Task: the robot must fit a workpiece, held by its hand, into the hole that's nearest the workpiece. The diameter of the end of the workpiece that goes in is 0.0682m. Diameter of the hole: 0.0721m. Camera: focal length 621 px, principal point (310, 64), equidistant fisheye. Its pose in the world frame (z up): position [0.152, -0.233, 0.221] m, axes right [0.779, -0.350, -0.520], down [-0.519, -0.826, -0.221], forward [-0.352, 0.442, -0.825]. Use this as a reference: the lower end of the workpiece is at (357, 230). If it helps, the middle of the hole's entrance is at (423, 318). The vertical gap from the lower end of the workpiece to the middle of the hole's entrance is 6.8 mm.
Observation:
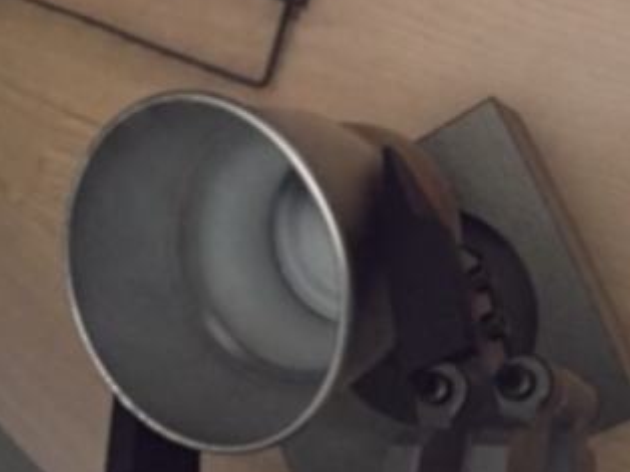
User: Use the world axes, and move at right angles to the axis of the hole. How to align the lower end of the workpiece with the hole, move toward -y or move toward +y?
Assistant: -y
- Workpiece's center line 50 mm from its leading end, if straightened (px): (264, 231)
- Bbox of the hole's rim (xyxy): [323, 204, 537, 427]
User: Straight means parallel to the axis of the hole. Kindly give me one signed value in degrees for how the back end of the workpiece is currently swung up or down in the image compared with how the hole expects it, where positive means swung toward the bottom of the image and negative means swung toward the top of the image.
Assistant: +7°
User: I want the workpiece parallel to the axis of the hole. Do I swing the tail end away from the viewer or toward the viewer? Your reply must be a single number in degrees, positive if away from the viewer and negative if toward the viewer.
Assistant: 0
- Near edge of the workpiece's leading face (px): (458, 206)
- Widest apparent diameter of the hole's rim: 224 px
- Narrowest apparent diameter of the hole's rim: 213 px
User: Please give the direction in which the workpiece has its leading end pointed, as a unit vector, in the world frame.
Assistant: [0.03, 0.12, -0.99]
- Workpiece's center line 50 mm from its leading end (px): (269, 256)
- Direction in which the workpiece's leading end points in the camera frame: [0.49, 0.10, 0.86]
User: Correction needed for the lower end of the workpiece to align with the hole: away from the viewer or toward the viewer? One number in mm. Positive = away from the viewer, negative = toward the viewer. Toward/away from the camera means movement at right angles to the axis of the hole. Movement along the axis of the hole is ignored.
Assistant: -13.8
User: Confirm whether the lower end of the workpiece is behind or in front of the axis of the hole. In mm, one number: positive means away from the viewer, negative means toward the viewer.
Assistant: 13.8
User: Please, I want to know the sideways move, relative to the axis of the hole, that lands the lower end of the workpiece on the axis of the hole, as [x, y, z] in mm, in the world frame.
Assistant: [6.2, -33.9, 0.0]
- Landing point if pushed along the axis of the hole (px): (366, 230)
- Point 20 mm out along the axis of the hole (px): (397, 328)
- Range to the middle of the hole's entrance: 19.8 cm
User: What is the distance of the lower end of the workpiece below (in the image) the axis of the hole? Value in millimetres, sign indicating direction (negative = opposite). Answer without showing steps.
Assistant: -31.5
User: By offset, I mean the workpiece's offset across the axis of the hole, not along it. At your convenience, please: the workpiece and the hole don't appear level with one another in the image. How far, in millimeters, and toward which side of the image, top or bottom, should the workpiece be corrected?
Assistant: Toward the bottom, 31.5 mm
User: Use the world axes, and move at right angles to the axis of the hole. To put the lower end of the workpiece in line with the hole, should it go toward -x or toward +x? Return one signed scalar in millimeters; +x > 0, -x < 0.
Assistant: 6.2
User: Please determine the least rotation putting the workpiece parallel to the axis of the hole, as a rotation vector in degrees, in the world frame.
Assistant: [-7, 2, 0]
